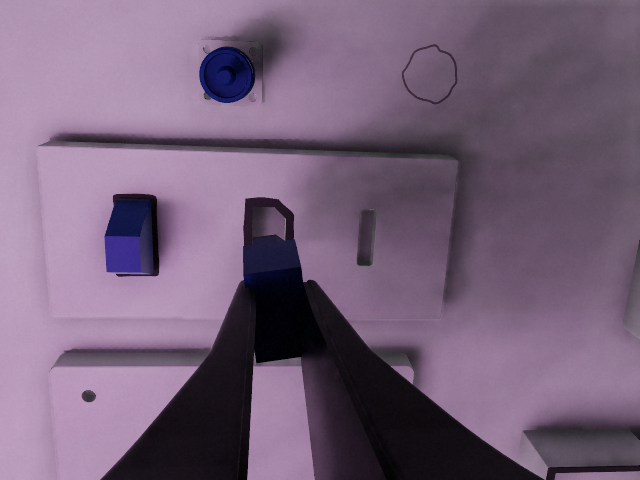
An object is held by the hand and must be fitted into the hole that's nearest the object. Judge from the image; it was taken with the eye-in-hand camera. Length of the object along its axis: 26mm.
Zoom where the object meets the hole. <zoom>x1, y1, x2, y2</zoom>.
<zoom>190, 170, 380, 360</zoom>
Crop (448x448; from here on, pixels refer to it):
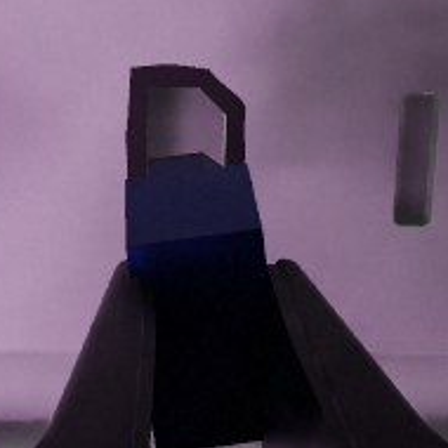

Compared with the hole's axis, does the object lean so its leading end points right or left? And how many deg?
left, 1°

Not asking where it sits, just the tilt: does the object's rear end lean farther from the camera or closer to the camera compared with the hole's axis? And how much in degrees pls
farther, 4°

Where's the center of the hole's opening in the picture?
(186, 159)

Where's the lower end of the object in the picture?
(194, 227)

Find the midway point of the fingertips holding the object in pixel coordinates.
(197, 285)

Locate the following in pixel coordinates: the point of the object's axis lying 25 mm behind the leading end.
(207, 337)

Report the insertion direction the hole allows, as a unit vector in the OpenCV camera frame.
[-0.09, -0.29, 0.95]

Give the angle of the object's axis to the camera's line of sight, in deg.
23°

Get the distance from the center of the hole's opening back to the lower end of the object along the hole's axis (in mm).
24.7 mm

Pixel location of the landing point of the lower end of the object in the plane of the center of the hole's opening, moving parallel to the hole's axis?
(190, 160)

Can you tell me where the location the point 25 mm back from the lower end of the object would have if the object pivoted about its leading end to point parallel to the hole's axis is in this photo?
(199, 319)
